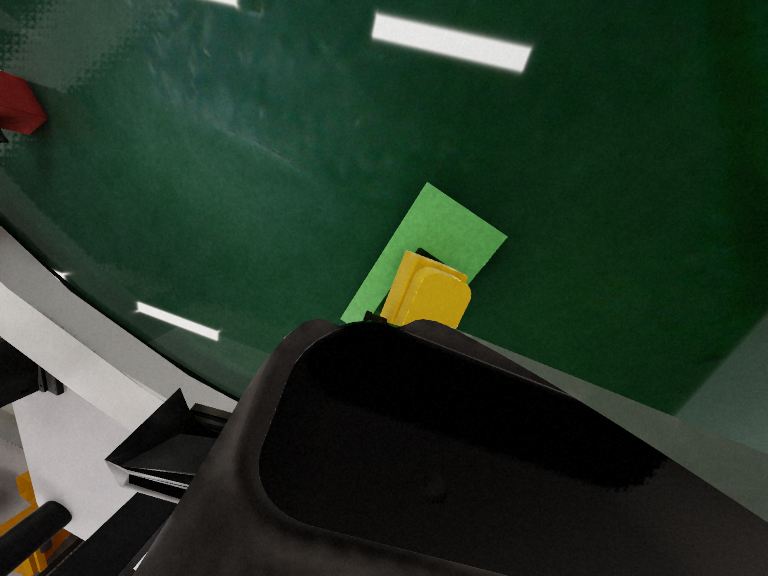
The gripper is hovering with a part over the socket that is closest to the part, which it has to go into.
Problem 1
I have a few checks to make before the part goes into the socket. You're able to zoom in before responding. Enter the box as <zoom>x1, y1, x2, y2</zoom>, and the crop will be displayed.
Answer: <zoom>320, 230, 500, 410</zoom>
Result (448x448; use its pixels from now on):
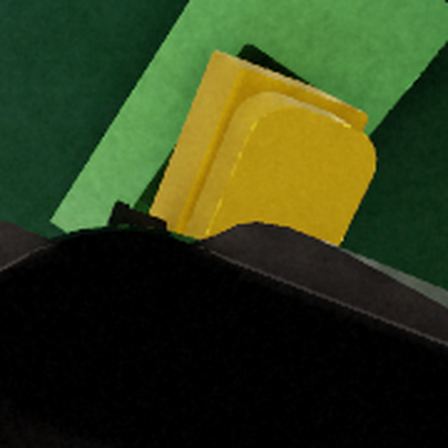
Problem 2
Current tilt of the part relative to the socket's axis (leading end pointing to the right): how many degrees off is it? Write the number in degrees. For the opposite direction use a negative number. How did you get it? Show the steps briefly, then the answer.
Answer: Leading end at (222, 169)
30 mm back along its center line: (243, 207)
If it were straight, that would be at (213, 208)
The difference has a component of 29.0 px to the right
At about 4.17 px/mm, that's 29.0 / 4.17 = 7.0 mm
Its tail end leans asin(7.0 / 30) = 13° that way, so its leading end points to the left
Final answer: -13
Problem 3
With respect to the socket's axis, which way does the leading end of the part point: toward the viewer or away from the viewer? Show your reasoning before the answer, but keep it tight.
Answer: Leading end at (222, 169)
30 mm back along its center line: (243, 207)
If it were straight, that would be at (213, 208)
The difference has a component of 6.0 px toward the viewer
At about 3.83 px/mm, that's 6.0 / 3.83 = 1.6 mm
Its tail end leans asin(1.6 / 30) = 3° that way, so its leading end points away from the viewer
Final answer: away
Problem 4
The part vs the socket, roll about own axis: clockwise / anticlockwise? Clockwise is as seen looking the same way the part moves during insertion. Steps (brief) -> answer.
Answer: Across its leading end, its midline runs from (183, 263) to (265, 68)
Matched to the socket, that would run from (164, 254) to (285, 78)
So it's rolled about 12° anticlockwise
Final answer: anticlockwise
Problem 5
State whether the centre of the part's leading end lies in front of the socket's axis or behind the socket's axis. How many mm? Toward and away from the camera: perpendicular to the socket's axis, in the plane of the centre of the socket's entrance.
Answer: in front, 1.4 mm
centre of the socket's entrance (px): (231, 167)
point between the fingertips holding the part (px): (212, 264)
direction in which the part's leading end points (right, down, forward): [-0.06, -0.26, 0.96]
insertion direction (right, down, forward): [0.18, -0.27, 0.95]
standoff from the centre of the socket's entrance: 8.3 mm
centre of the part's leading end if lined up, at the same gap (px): (229, 176)
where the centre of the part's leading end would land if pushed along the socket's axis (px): (224, 161)
